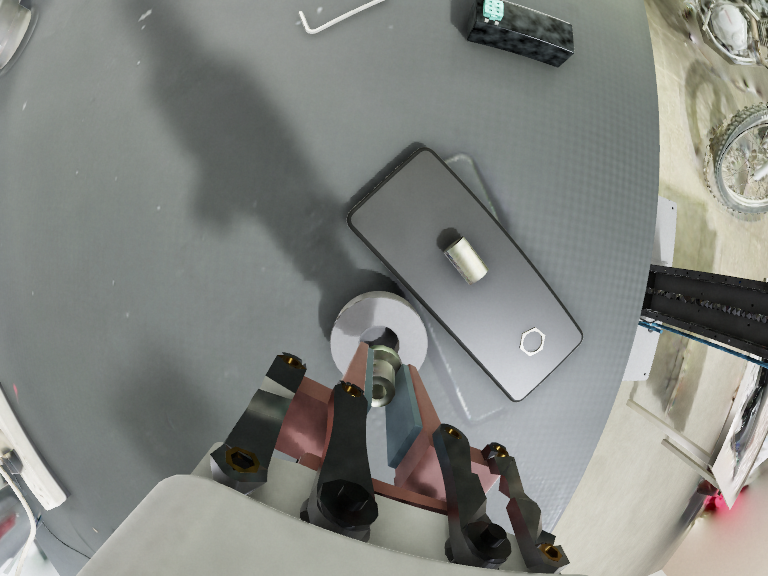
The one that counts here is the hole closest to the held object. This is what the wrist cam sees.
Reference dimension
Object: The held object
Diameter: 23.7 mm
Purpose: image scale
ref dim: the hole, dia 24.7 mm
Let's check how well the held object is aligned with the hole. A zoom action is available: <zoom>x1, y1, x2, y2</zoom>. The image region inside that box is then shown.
<zoom>340, 300, 440, 400</zoom>
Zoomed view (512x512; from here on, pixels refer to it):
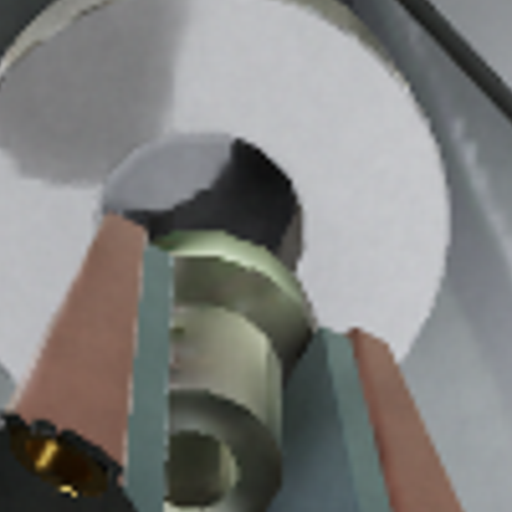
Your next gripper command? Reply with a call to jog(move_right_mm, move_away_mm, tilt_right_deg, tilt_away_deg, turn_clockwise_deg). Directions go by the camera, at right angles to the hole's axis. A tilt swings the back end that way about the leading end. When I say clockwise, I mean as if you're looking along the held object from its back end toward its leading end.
jog(0.2, -1.5, 3, -3, 0)
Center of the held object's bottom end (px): (200, 341)
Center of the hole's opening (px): (198, 233)
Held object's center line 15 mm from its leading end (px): (193, 408)
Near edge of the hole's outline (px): (195, 128)
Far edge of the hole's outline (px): (202, 333)
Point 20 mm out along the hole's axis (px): (200, 290)
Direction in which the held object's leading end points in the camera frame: [0.03, -0.19, 0.98]
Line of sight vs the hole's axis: 17.8°
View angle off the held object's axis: 24.5°
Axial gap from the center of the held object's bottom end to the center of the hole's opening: 31.2 mm
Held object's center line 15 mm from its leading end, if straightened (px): (202, 400)
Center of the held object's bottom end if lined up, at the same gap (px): (202, 327)
